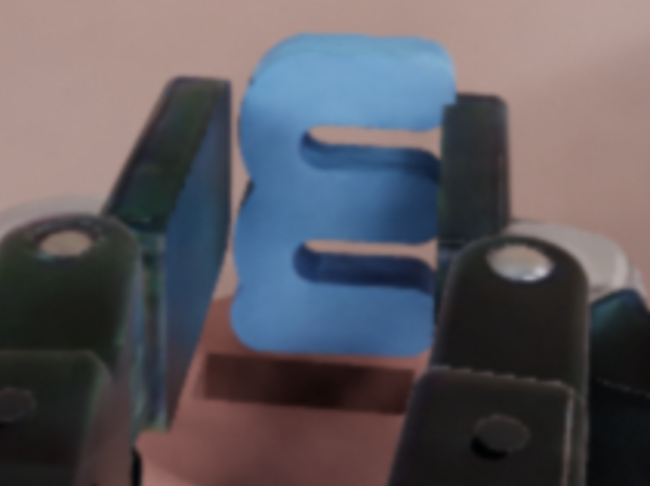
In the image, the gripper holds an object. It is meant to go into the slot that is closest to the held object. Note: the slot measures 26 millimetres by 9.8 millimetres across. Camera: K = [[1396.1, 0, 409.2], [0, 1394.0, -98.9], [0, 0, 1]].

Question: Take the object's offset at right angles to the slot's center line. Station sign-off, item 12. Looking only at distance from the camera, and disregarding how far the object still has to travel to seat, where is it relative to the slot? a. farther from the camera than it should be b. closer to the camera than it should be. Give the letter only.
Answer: b

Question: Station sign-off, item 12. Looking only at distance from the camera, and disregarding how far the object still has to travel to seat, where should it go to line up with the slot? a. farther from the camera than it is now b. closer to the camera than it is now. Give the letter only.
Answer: a

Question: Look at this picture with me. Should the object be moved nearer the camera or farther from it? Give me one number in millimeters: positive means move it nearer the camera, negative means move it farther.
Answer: -1.6 mm

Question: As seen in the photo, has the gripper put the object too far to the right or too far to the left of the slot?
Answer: It has put it too far to the right.
